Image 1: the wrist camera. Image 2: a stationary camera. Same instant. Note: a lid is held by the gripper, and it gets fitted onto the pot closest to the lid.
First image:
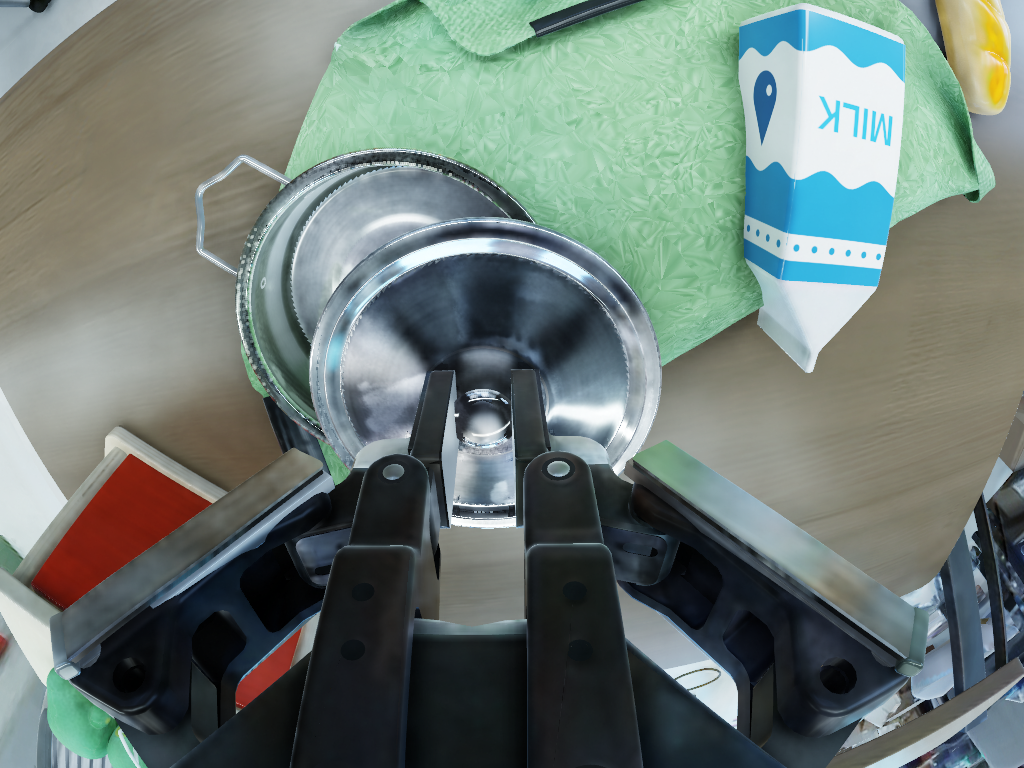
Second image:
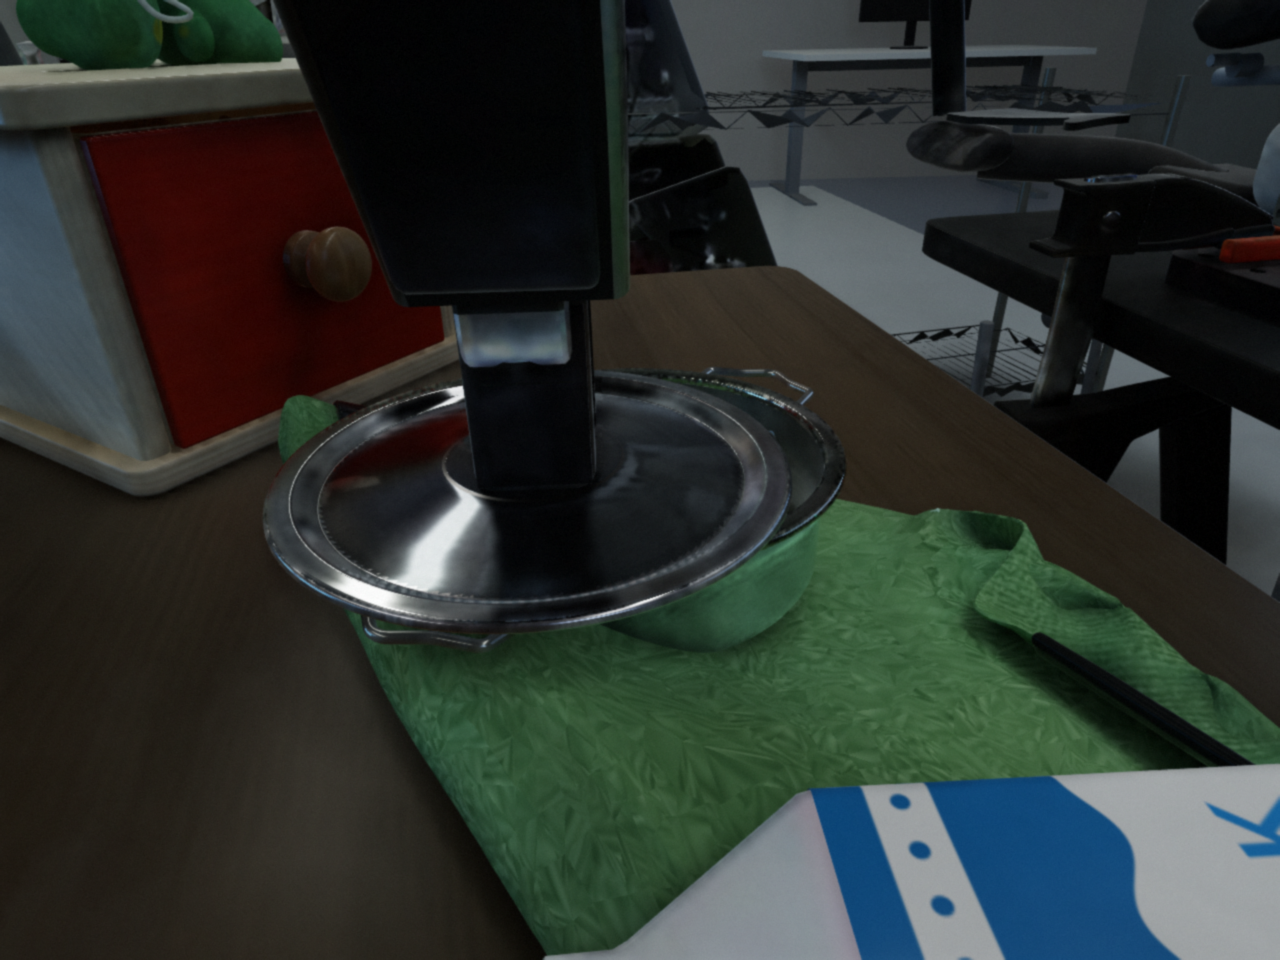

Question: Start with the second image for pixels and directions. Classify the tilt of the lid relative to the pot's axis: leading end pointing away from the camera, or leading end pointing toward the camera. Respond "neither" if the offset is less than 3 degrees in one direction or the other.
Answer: neither
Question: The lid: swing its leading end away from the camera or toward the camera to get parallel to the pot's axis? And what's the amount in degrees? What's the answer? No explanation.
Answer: Toward, 0.6 degrees
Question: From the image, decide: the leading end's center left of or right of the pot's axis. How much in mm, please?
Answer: Left, 19.7 mm
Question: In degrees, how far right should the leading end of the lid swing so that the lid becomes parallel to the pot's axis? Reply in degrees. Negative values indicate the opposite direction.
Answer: +0.3
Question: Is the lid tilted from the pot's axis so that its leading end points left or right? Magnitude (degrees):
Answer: Left, 0.3 degrees
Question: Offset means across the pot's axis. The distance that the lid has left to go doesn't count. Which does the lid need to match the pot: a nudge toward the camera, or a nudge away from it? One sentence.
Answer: It needs a nudge away from the camera.
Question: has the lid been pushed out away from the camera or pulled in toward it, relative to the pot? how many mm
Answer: pulled in toward the camera, 24.9 mm
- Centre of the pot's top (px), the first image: [390, 327]
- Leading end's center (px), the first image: [484, 396]
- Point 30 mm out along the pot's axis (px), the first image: [363, 381]
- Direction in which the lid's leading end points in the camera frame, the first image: [-0.02, -0.49, 0.87]
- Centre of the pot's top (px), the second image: [627, 444]
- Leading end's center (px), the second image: [535, 475]
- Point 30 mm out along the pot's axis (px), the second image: [624, 317]
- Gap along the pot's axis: 6.6 mm
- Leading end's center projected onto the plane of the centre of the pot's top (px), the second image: [538, 504]
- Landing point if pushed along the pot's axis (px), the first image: [485, 385]
